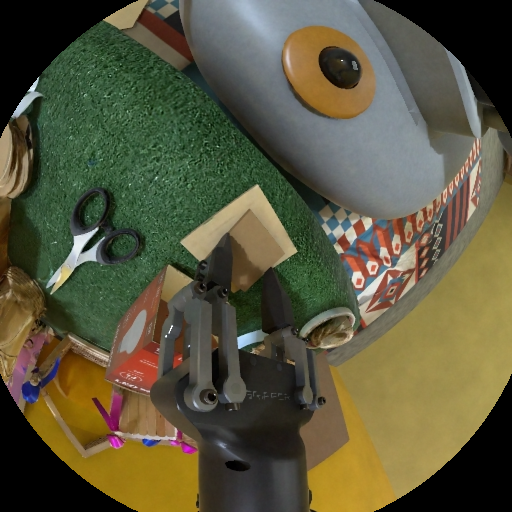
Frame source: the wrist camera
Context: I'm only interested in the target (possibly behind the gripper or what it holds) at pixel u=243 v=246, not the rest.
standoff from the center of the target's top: 1.7 mm
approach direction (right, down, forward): [-0.22, -0.54, 0.81]
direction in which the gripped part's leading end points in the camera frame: [-0.23, -0.51, 0.83]
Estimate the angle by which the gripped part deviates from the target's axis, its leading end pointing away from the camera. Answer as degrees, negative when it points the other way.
+2
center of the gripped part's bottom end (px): (246, 253)
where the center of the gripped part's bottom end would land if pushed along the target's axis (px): (245, 252)
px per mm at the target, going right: 1.2
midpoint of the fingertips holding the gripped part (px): (248, 250)
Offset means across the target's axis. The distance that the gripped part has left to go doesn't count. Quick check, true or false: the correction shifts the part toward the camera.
True
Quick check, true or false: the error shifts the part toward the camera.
False
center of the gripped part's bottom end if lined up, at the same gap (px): (244, 247)
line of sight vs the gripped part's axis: 32°
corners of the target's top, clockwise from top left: (179, 242), (257, 184), (299, 251), (234, 293)
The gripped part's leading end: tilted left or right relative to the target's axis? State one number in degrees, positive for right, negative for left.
-1
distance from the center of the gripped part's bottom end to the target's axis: 5.8 mm
